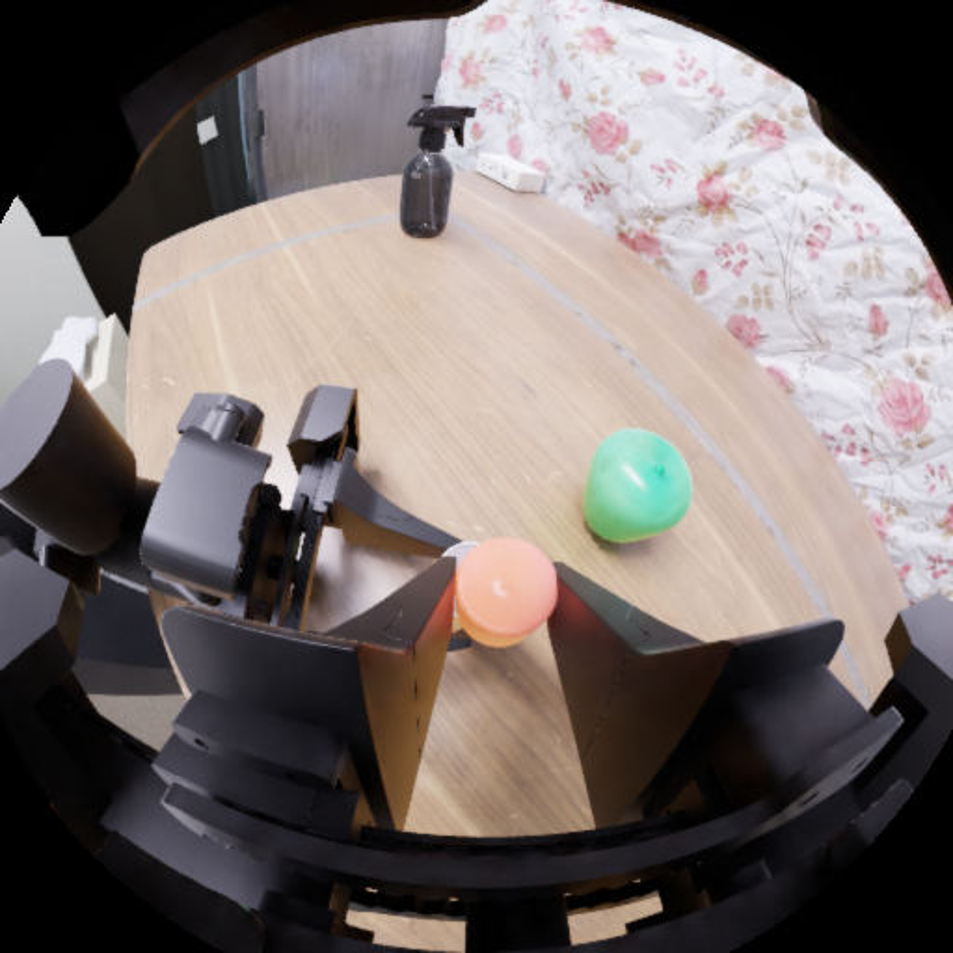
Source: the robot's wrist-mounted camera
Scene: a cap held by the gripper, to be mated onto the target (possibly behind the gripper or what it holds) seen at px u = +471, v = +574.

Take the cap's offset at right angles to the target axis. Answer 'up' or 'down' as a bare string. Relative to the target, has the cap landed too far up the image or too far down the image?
down
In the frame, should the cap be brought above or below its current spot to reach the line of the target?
Above
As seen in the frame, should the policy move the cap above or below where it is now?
Above
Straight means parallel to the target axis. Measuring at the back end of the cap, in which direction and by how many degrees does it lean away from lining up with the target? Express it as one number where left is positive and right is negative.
+8°
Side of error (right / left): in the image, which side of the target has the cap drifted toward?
Right
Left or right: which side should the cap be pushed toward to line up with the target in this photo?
left
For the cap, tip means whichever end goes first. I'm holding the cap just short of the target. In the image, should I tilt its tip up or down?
Up
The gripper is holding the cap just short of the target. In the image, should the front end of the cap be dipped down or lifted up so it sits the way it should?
up
